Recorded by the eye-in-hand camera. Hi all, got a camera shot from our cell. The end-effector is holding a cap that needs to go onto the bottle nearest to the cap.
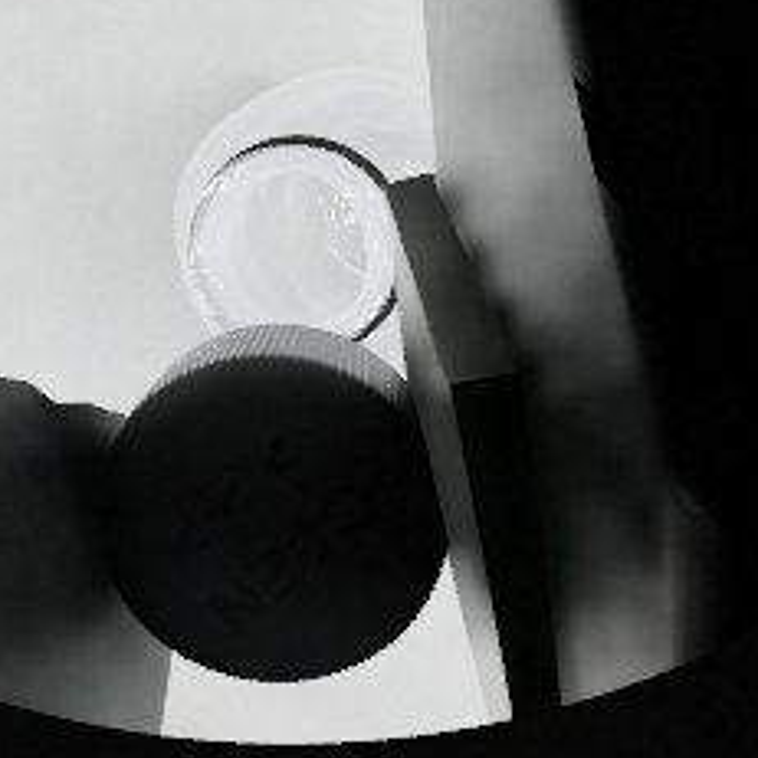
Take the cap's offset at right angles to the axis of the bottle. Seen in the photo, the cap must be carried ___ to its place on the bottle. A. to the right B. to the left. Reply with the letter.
B
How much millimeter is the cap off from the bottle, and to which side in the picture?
6.2 mm to the right
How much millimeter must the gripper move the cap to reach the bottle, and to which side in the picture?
6.2 mm to the left
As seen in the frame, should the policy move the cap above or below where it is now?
Above
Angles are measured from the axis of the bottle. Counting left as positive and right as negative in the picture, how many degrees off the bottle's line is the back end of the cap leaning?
-6°
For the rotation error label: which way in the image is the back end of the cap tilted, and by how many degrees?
Right, 6°
